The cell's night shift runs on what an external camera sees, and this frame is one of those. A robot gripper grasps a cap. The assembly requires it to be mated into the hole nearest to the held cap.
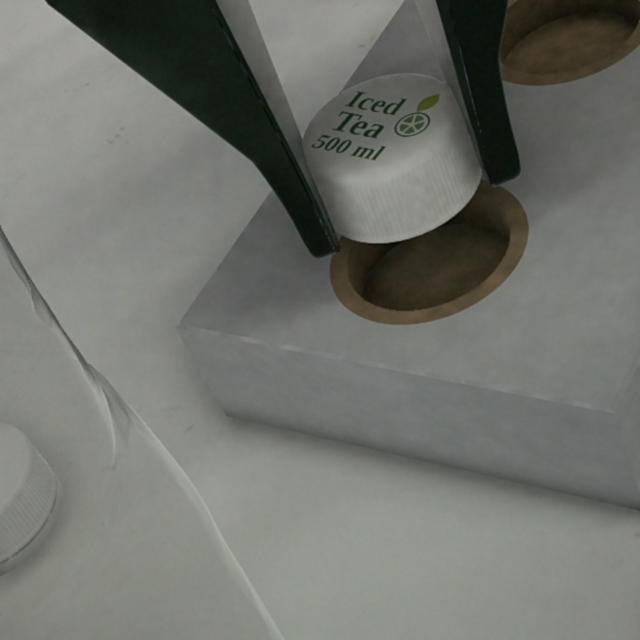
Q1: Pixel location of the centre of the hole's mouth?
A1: (427, 248)

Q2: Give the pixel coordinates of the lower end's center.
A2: (401, 185)

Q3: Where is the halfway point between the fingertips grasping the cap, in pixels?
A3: (395, 168)

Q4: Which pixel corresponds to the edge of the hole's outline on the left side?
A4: (348, 279)

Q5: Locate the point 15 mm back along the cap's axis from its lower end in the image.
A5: (378, 123)

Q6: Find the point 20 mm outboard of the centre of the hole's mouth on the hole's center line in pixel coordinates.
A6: (395, 169)

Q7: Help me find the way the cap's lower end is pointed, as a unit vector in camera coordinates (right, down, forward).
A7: [0.32, 0.68, 0.66]

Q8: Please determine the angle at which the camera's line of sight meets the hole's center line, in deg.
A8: 48.9°

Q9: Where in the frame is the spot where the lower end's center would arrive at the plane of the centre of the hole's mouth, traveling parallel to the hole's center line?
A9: (416, 222)

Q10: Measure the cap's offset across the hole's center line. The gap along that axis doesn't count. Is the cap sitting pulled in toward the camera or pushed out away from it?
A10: Pushed out away from the camera, 8 mm.

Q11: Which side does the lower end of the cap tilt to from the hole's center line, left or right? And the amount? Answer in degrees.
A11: Left, 0.8°

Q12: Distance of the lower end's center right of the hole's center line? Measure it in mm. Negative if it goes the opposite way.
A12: 0

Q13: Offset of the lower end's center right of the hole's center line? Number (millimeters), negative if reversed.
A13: 0
